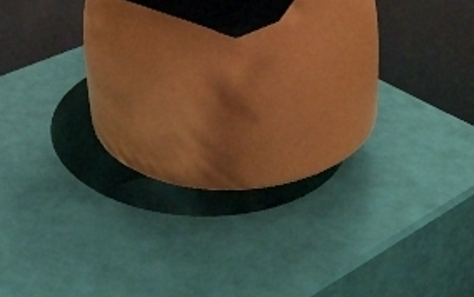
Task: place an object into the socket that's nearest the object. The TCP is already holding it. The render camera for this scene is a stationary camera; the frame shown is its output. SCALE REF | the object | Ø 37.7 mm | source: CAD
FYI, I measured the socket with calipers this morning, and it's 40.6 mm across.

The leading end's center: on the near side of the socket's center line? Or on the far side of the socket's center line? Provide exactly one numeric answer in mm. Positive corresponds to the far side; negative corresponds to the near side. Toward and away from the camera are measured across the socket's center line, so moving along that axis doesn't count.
-2.7
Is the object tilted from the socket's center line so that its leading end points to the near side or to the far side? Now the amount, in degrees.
1° to the far side
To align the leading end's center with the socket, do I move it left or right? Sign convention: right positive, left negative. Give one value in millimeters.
-4.4
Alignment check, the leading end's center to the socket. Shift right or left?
left
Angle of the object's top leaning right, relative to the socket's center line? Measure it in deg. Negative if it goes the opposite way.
-4
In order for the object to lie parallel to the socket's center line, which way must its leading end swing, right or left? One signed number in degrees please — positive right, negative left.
-4
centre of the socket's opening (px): [196, 124]
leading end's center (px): [229, 107]
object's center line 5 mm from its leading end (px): [228, 74]
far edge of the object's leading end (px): [230, 39]
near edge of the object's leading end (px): [229, 194]
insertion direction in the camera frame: [0.01, 0.93, 0.36]
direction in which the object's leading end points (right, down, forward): [0.09, 0.93, 0.37]
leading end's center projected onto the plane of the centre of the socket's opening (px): [228, 137]
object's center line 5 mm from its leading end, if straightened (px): [231, 74]
